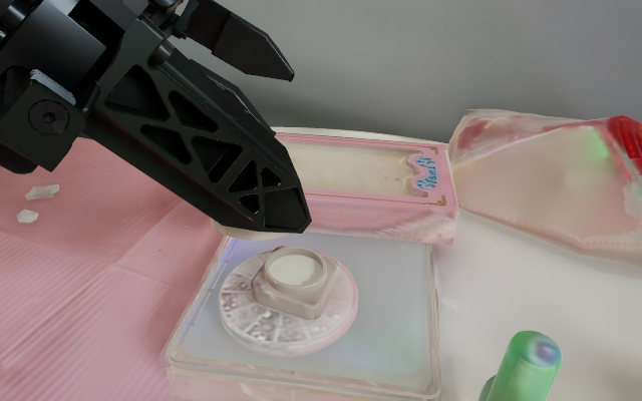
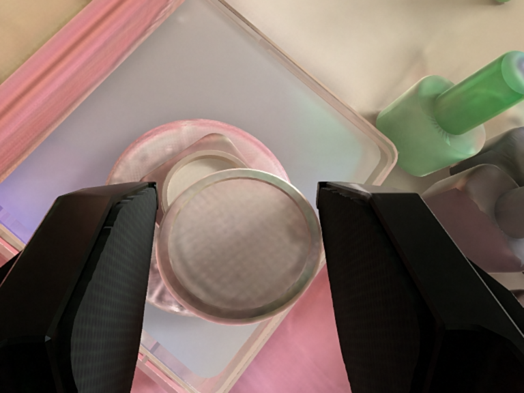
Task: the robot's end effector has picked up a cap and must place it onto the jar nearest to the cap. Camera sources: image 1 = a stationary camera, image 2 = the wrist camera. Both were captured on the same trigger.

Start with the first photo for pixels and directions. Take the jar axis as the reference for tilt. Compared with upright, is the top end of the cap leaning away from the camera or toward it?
away
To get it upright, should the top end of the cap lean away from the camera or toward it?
toward
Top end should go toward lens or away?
toward
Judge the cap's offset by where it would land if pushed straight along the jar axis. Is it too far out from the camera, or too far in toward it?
Too far in toward the camera, 9.3 mm.
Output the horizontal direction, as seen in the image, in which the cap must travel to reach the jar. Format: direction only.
right
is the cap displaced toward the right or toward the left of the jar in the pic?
toward the left
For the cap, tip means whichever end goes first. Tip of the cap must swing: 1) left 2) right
2
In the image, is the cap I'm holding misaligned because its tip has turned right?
No
